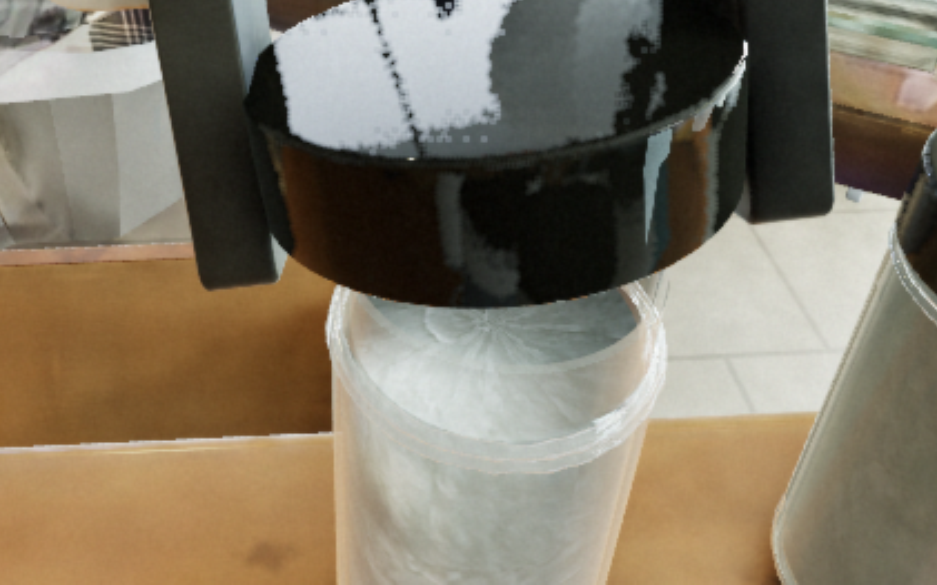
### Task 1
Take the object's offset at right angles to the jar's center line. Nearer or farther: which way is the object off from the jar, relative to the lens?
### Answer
Nearer

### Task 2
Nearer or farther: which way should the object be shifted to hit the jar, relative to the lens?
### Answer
Farther

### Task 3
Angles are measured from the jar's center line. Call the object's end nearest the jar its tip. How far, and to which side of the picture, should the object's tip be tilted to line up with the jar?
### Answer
9° to the left

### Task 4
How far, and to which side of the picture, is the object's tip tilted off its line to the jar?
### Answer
9° to the right

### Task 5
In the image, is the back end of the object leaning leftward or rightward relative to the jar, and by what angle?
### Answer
Leftward, 9°

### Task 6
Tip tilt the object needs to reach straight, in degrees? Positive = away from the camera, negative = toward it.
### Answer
+7°

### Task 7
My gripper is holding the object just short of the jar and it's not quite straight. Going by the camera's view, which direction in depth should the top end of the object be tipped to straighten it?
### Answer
Toward the camera

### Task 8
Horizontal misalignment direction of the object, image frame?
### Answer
left

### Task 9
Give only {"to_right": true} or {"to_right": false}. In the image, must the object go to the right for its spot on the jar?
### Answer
{"to_right": true}
